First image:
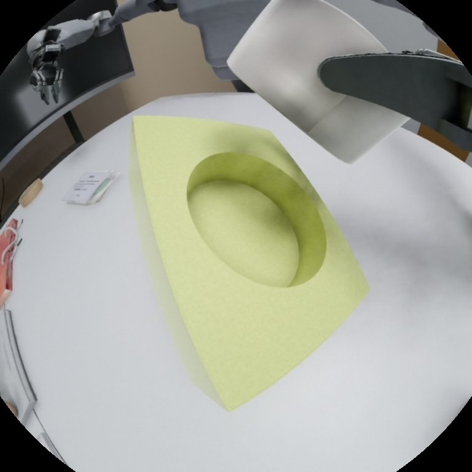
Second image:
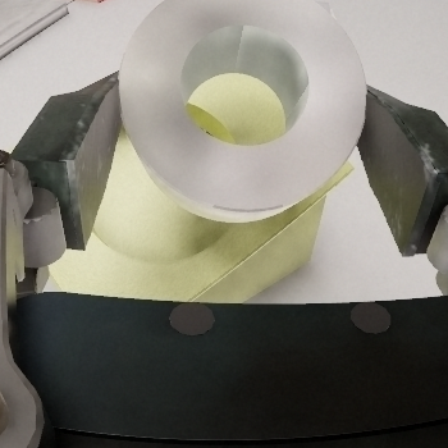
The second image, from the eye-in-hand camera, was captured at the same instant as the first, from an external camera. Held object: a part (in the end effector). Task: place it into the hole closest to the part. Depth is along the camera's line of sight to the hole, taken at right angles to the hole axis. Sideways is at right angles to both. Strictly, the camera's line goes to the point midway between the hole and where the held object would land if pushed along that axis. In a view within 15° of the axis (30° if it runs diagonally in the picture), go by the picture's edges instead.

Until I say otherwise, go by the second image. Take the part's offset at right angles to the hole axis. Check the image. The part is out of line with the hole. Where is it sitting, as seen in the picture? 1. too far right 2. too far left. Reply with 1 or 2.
1
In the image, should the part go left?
Yes
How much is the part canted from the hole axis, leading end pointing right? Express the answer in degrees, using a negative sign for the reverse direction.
0.6
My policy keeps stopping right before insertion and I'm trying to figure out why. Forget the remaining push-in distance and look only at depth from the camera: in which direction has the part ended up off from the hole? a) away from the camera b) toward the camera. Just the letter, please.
a
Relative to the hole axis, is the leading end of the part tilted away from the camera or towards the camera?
away
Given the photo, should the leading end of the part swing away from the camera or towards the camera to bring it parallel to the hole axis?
towards
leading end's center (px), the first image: [297, 104]
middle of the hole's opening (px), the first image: [268, 206]
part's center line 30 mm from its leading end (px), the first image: [347, 53]
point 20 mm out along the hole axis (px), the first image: [299, 172]
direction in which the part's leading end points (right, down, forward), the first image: [-0.50, 0.43, 0.75]
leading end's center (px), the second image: [234, 120]
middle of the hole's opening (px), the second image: [158, 176]
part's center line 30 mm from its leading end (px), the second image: [244, 86]
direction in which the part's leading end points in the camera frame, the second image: [-0.03, 0.30, 0.95]
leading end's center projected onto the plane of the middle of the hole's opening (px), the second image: [226, 155]
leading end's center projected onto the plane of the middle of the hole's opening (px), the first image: [256, 162]
